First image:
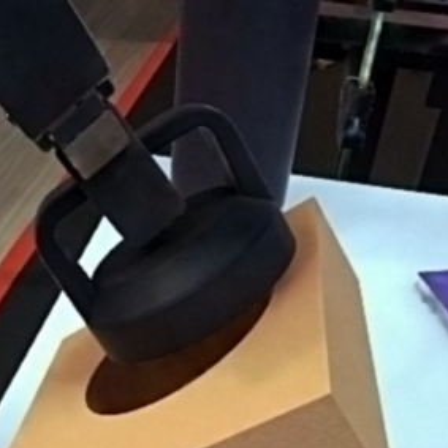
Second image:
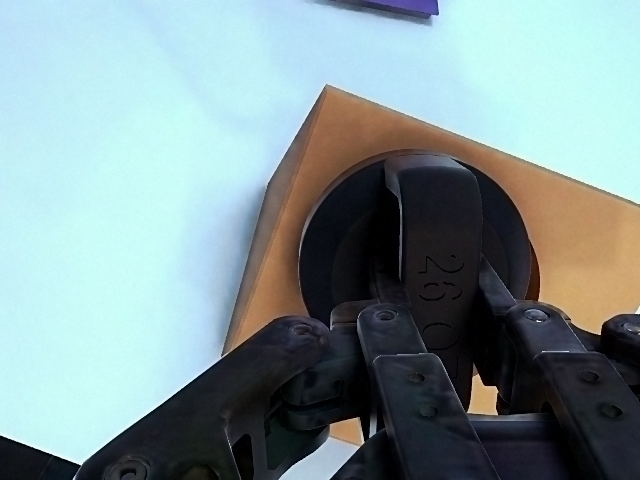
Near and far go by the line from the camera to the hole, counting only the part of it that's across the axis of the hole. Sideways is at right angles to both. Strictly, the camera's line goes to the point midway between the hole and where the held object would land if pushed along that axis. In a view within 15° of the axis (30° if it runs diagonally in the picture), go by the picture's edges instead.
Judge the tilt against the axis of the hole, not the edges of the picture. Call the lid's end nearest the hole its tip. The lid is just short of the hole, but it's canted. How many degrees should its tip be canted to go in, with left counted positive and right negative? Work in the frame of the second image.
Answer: -2.0°
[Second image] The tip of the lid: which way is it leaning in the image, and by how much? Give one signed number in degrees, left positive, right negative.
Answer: 2.0°
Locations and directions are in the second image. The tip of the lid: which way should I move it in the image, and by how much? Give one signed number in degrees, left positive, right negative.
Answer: -2.0°
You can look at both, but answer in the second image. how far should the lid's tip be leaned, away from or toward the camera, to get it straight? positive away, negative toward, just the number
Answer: -1.7°
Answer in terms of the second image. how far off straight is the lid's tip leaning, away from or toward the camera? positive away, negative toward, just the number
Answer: +1.7°
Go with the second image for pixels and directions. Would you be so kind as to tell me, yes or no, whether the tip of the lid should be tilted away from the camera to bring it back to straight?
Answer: No
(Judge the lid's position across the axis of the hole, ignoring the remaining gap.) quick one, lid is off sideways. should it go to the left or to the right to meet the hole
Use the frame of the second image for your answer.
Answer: to the right
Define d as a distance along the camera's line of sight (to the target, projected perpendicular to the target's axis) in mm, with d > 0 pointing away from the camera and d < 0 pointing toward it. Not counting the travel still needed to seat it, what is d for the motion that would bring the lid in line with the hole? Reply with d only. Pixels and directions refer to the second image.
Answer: 17
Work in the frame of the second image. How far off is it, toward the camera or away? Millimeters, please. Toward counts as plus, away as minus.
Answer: +17 mm
